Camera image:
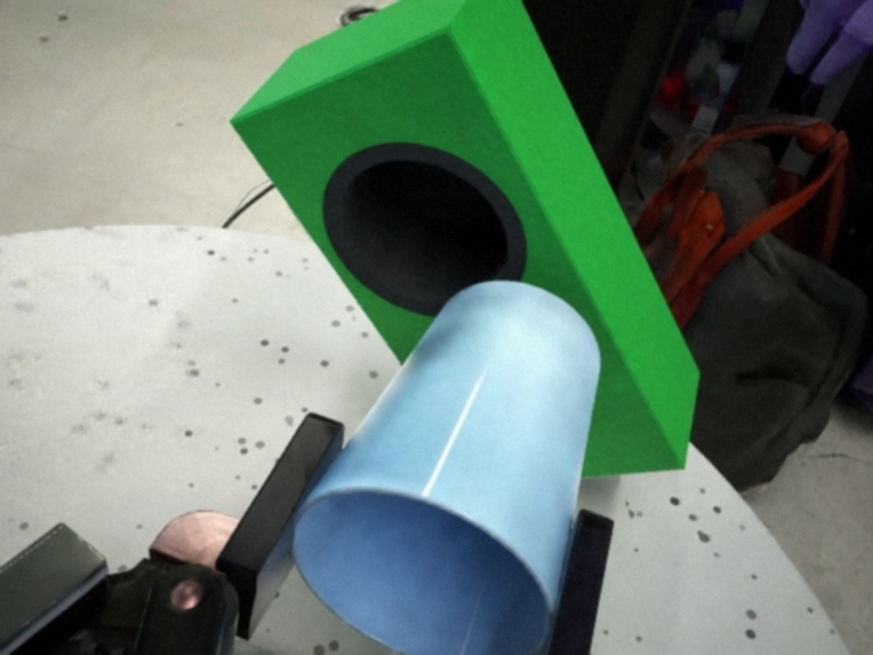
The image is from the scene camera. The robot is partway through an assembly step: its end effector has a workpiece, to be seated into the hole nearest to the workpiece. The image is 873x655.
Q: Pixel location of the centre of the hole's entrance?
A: [422, 236]
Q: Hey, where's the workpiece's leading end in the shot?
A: [517, 347]
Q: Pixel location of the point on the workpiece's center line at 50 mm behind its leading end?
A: [446, 516]
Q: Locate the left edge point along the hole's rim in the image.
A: [341, 200]
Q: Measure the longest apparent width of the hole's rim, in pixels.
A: 178 px
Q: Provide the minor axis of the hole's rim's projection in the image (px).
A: 131 px
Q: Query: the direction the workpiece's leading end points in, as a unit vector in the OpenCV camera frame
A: [0.33, -0.61, 0.73]
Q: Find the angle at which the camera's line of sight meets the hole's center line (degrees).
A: 42 degrees
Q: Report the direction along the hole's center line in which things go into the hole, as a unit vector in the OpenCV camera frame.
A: [0.31, -0.66, 0.68]
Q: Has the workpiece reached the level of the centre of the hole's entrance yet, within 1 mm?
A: No
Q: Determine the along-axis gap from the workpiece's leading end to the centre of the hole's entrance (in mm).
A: 27.1 mm
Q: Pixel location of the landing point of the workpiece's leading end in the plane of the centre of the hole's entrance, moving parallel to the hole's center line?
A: [544, 273]
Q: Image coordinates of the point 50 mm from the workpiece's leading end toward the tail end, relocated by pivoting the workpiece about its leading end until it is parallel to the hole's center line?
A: [450, 529]
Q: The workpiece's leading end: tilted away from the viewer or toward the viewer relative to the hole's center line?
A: Away
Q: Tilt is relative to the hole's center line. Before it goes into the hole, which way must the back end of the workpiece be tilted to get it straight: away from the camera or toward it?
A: The back end must be tilted 4° away from the camera.
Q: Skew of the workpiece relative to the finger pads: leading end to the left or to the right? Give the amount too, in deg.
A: 0 degrees
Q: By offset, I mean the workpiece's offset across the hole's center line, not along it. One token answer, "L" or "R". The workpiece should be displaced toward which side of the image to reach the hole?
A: L
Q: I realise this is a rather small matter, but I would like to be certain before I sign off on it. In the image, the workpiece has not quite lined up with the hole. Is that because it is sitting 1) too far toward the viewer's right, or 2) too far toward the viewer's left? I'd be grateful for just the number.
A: 1
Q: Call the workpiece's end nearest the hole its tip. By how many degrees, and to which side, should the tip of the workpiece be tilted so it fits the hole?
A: 2° to the left
